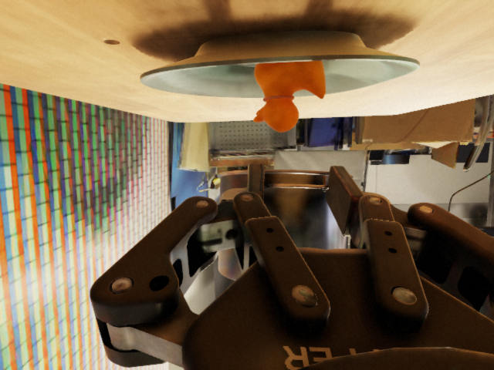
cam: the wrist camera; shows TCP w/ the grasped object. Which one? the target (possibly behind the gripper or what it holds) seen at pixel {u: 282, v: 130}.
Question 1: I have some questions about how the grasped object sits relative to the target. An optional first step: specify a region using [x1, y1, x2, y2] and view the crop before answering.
[160, 70, 400, 310]
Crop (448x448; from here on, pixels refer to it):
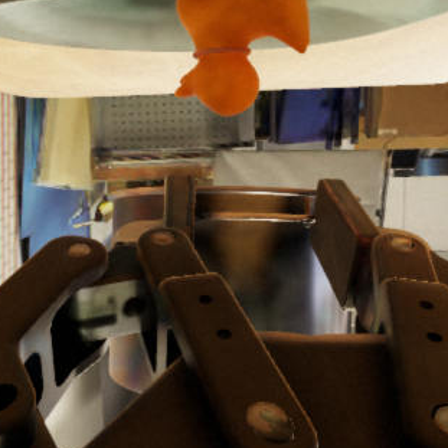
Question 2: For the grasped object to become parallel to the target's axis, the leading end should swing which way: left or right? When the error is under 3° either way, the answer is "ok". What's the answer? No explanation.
ok
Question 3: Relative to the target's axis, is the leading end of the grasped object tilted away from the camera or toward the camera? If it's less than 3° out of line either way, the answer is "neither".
away
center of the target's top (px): (228, 112)
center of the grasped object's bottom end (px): (230, 197)
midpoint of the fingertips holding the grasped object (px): (250, 204)
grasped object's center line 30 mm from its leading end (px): (229, 275)
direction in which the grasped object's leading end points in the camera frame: [0.02, -1.00, 0.05]
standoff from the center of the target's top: 0.0325 m
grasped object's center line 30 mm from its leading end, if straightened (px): (231, 272)
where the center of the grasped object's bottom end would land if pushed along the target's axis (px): (229, 112)
